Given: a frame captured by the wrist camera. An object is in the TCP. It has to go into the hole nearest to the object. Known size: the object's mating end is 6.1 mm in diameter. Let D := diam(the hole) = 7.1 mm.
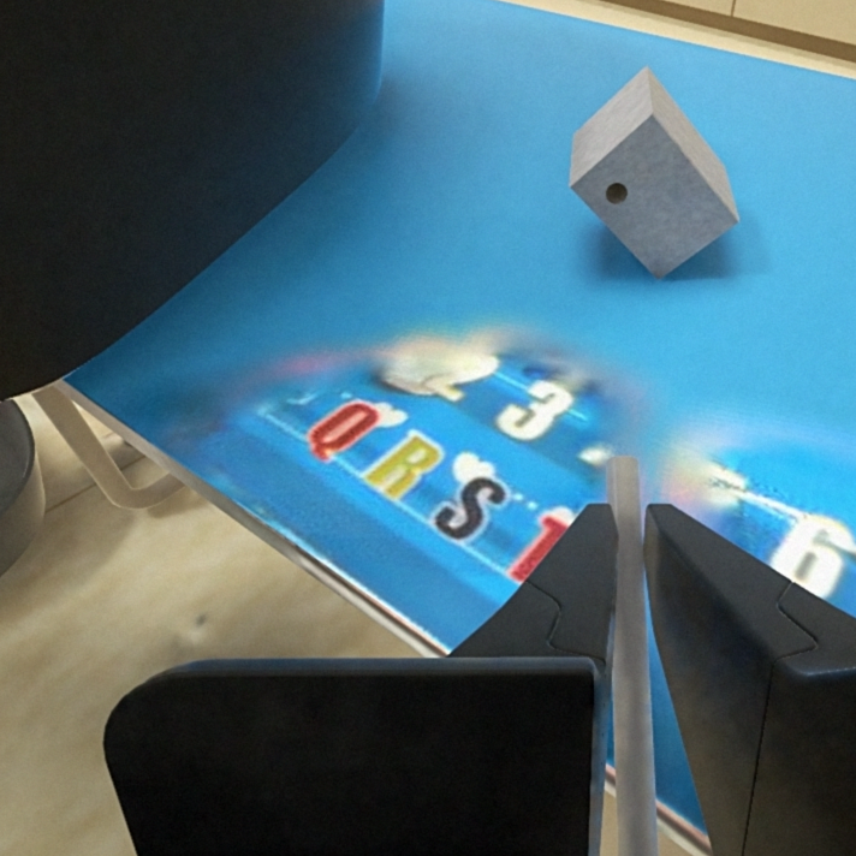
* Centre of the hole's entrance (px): (616,193)
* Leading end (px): (622,460)
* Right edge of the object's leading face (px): (638,459)
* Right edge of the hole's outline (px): (627,192)
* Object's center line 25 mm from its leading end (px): (628,598)
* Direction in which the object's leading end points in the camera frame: [-0.01, -0.92, 0.39]
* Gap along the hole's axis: 121.3 mm
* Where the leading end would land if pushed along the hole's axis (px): (615,168)
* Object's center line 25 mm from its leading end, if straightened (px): (624,578)

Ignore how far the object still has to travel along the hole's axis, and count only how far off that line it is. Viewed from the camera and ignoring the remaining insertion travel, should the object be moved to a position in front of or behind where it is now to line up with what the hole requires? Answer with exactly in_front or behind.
behind

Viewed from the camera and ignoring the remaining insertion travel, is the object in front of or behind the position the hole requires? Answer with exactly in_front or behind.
in_front

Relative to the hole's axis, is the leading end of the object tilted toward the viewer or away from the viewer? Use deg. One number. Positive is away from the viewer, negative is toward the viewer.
-21

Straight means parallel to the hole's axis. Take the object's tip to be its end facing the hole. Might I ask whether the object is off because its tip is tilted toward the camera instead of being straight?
Yes

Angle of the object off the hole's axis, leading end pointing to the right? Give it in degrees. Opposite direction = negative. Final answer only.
-1

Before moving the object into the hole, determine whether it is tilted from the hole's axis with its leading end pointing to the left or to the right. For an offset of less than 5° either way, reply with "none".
none
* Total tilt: 21°
